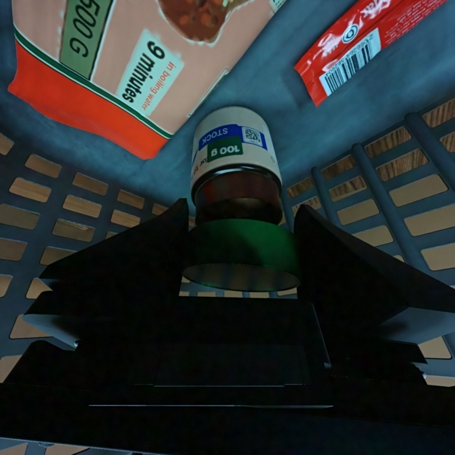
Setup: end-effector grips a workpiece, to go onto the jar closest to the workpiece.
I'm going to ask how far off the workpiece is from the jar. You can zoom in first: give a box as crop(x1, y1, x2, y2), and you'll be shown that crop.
crop(160, 170, 330, 340)
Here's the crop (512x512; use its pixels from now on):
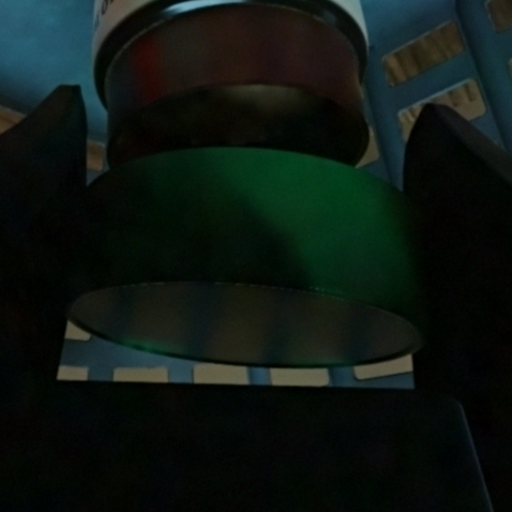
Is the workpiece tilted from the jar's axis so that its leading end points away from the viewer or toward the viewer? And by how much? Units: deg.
1° away
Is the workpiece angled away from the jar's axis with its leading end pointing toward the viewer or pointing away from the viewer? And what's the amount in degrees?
1° away
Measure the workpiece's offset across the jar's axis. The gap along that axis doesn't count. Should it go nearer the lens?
No
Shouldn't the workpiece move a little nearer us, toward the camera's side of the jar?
No
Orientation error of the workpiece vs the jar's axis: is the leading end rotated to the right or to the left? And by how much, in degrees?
8° right
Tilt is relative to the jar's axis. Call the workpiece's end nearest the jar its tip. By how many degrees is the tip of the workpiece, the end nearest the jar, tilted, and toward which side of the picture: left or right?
8° to the right
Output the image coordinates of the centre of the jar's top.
(237, 158)
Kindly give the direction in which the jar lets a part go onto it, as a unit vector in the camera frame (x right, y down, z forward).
[-0.05, -0.89, 0.46]
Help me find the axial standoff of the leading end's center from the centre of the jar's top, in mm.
21
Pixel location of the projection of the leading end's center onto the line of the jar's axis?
(245, 244)
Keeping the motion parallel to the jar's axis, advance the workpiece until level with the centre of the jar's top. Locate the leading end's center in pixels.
(237, 139)
